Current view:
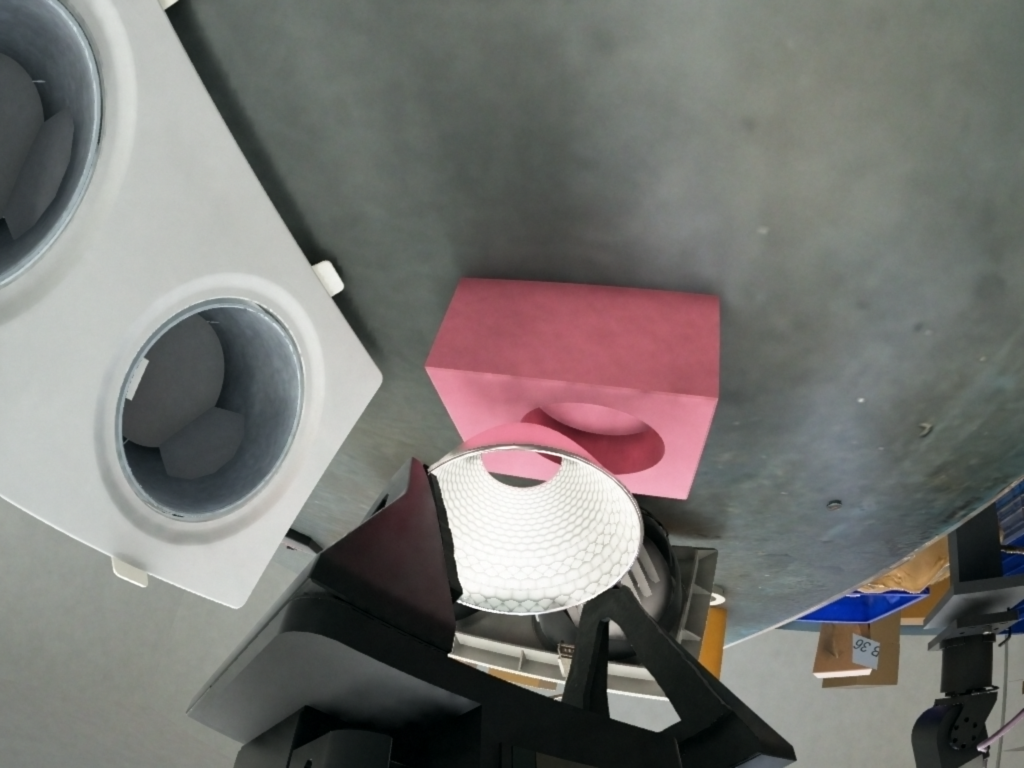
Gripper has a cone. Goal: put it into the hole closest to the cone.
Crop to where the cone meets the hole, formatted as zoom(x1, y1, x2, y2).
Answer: zoom(270, 260, 730, 720)
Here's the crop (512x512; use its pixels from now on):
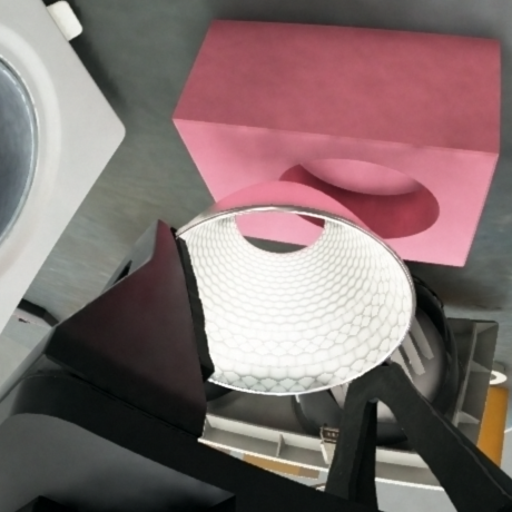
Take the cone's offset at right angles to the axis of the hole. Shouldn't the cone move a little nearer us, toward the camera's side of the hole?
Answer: No
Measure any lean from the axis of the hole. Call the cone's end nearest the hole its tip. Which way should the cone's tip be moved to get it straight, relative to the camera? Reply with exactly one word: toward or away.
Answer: toward
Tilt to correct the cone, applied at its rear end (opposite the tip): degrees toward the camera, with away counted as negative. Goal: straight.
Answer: -28°
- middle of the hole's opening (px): (357, 203)
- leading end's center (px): (280, 220)
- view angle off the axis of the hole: 63 deg
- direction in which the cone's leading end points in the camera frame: [0.04, -0.51, 0.86]
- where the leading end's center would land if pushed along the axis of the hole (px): (289, 186)
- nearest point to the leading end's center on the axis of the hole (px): (350, 238)
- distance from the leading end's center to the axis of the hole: 22.9 mm
